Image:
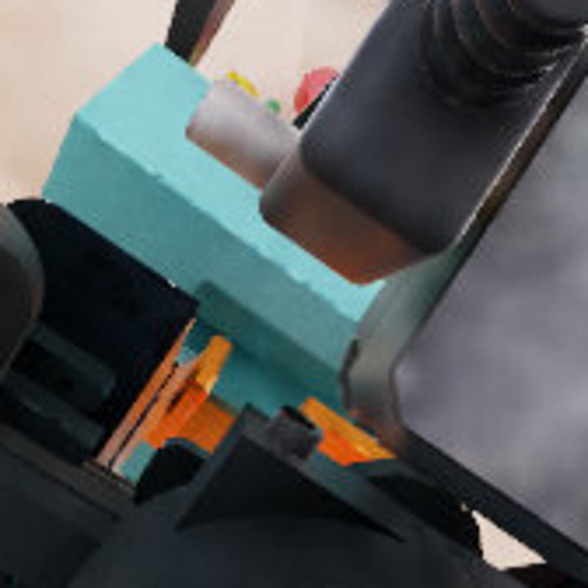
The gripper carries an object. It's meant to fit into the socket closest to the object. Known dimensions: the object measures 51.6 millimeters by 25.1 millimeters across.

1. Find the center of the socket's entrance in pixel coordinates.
(273,383)
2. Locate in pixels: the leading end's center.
(283,422)
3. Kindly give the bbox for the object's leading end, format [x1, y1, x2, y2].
[172, 333, 396, 489]
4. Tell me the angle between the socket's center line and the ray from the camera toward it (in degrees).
44
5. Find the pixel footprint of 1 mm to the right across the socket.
4.3
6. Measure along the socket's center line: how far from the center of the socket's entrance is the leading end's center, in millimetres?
3.0 mm
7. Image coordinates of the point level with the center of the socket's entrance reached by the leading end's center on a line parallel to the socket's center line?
(287,414)
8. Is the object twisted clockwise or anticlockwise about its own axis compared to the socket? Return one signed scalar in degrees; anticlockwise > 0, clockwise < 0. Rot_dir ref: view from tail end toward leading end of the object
0
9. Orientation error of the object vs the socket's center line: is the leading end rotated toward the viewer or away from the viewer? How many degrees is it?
0 degrees
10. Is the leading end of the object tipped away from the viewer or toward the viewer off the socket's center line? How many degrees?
0 degrees
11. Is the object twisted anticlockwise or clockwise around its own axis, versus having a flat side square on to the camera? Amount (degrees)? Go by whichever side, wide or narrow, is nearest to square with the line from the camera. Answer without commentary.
16 degrees clockwise
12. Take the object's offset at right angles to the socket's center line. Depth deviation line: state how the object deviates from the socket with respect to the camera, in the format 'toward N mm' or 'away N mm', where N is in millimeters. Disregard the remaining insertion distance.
away 7.5 mm
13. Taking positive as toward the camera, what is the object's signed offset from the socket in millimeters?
-7.5 mm
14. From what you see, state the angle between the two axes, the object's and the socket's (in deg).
1
